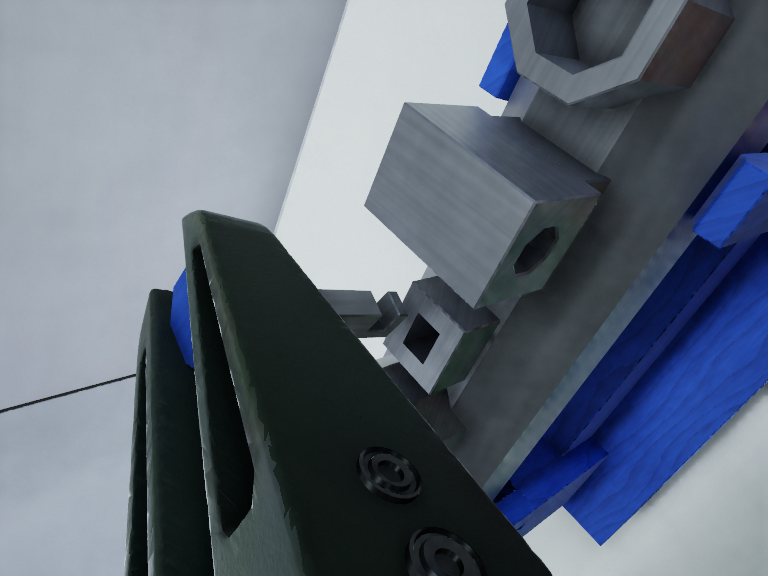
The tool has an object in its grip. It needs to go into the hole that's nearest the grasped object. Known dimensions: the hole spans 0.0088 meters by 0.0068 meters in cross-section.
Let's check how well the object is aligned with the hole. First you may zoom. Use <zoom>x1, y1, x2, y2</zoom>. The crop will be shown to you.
<zoom>340, 210, 510, 380</zoom>
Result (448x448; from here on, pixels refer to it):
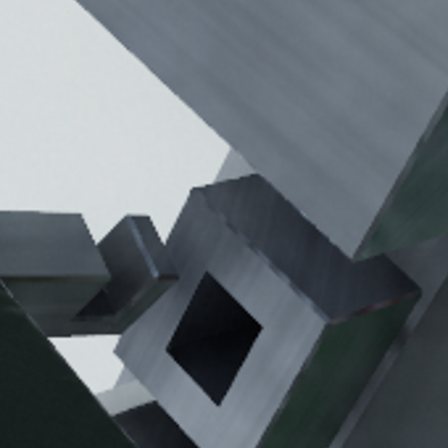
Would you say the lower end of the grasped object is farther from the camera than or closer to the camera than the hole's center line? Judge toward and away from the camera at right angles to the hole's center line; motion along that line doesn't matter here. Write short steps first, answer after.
Leading end at (136, 275), hole at (212, 339)
Gap along the axis ≈ 5.0 mm
Pushed straight in, it lands at (181, 262)
Its miss has a component of 7.1 px farther from the camera
Scale that way ≈ 9.08 px/mm
Offset = 7.1 / 9.08 = 0.8 mm
So: farther
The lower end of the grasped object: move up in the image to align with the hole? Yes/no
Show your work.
Leading end at (136, 275), hole at (212, 339)
Gap along the axis ≈ 5.0 mm
Pushed straight in, it lands at (181, 262)
Its miss has a component of 82.4 px up in the image
Scale that way ≈ 12.91 px/mm
Offset = 82.4 / 12.91 = 6.4 mm
So: no
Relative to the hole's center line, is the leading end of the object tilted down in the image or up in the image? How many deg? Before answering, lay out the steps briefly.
Leading end at (136, 275)
10 mm back along its center line: (34, 275)
If it were straight, that would be at (37, 302)
The difference has a component of 26.4 px up in the image
At about 13.95 px/mm, that's 26.4 / 13.95 = 1.9 mm
Its tail end leans asin(1.9 / 10) = 11° that way, so its leading end points down in the image
So: 11 degrees down
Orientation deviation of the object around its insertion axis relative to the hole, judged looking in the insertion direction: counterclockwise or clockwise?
clockwise
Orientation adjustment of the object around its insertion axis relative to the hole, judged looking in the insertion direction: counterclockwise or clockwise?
counterclockwise
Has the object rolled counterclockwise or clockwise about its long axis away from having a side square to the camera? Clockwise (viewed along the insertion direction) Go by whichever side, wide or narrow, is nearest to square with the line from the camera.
counterclockwise
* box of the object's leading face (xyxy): [92, 212, 182, 337]
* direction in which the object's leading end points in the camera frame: [0.73, 0.03, 0.68]
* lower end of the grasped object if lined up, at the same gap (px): (167, 354)
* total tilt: 11 degrees
